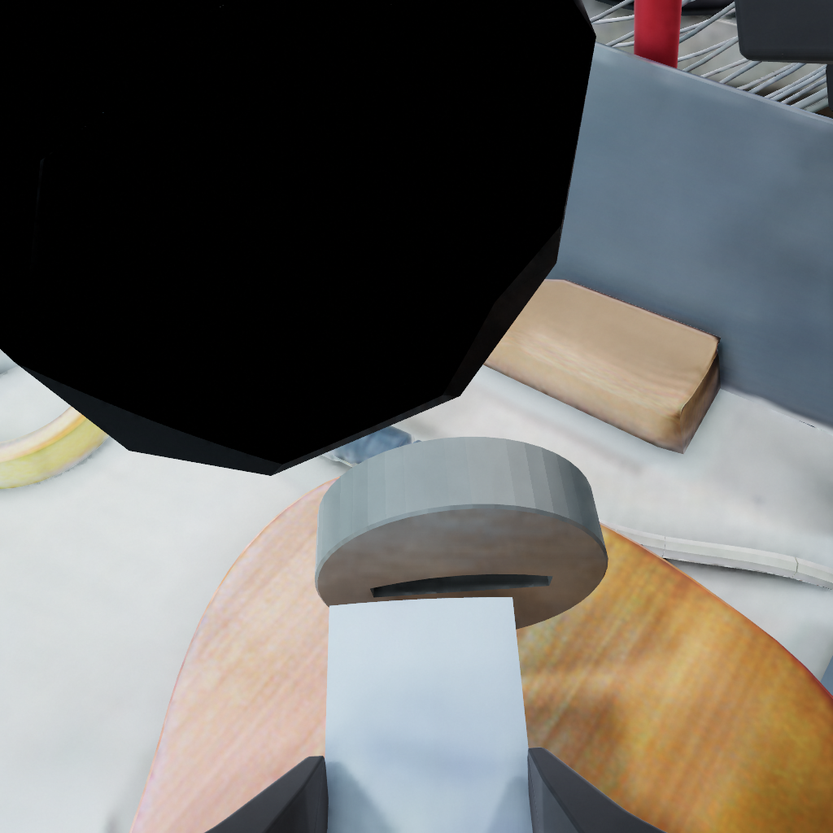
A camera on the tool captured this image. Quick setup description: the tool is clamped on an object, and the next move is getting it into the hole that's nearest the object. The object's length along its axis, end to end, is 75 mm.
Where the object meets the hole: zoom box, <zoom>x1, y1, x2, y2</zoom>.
<zoom>170, 333, 670, 833</zoom>
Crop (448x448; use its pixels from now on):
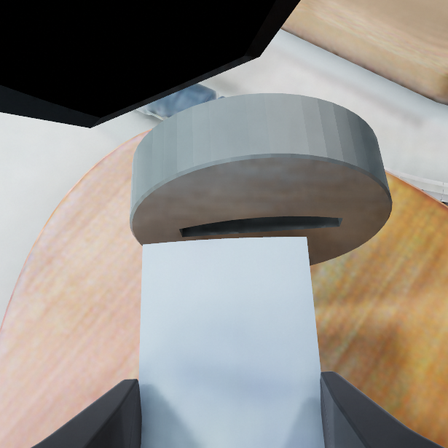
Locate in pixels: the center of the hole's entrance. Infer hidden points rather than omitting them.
(260, 224)
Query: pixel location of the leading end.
(224, 241)
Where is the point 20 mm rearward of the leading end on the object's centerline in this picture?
(228, 343)
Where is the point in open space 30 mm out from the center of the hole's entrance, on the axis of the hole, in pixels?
(273, 360)
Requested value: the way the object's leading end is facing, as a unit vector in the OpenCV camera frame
[-0.03, -0.86, 0.50]
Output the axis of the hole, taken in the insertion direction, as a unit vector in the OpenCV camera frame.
[-0.05, -0.78, 0.63]
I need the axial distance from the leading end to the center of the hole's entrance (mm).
9.2
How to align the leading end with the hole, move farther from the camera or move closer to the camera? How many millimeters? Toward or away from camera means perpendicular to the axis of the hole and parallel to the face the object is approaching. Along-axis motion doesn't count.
13.1 mm farther
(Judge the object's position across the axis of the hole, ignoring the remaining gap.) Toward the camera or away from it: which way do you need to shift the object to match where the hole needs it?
Away
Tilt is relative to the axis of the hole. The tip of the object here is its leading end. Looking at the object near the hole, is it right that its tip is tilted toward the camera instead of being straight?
Yes
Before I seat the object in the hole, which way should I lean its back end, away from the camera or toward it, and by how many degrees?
Toward the camera, by 9 degrees.
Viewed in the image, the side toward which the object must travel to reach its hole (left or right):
Right
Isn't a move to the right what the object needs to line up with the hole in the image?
Yes
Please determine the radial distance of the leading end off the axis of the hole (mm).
15.5
